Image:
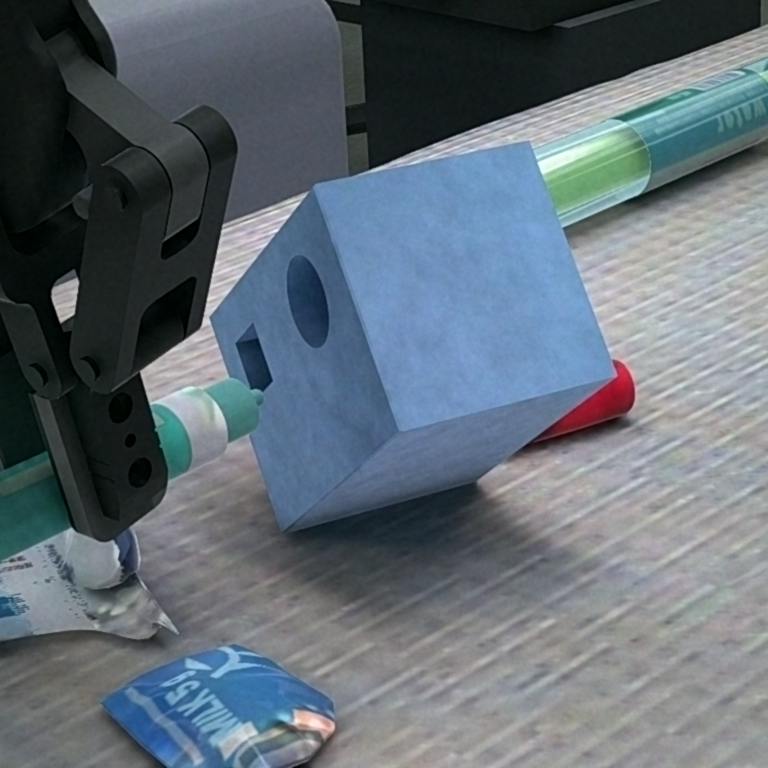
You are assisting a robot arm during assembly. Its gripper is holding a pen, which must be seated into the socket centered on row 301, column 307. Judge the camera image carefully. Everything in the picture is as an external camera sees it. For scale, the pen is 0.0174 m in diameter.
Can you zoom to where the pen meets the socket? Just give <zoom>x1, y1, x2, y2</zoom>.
<zoom>30, 180, 450, 600</zoom>
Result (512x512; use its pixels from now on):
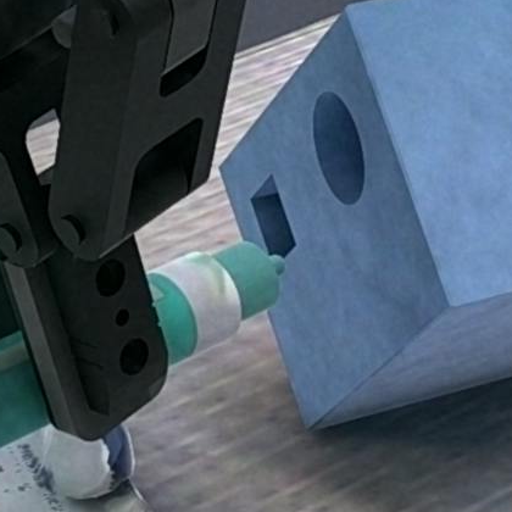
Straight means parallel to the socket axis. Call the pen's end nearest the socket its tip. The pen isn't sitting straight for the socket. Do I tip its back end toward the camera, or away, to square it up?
Away
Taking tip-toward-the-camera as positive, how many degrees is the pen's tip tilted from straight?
-18 degrees
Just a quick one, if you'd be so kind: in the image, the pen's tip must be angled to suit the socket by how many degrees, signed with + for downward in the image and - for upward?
+8°
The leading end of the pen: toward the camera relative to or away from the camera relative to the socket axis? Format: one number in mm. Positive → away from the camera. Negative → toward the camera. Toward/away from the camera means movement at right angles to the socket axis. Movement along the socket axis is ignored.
-4.1
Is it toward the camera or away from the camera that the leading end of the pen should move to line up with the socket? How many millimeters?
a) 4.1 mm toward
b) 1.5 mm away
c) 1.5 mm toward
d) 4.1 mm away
d
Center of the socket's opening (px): (338, 148)
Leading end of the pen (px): (282, 262)
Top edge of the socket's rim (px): (324, 91)
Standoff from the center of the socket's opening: 18.0 mm
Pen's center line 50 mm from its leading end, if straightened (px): (29, 324)
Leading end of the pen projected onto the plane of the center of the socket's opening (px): (369, 241)
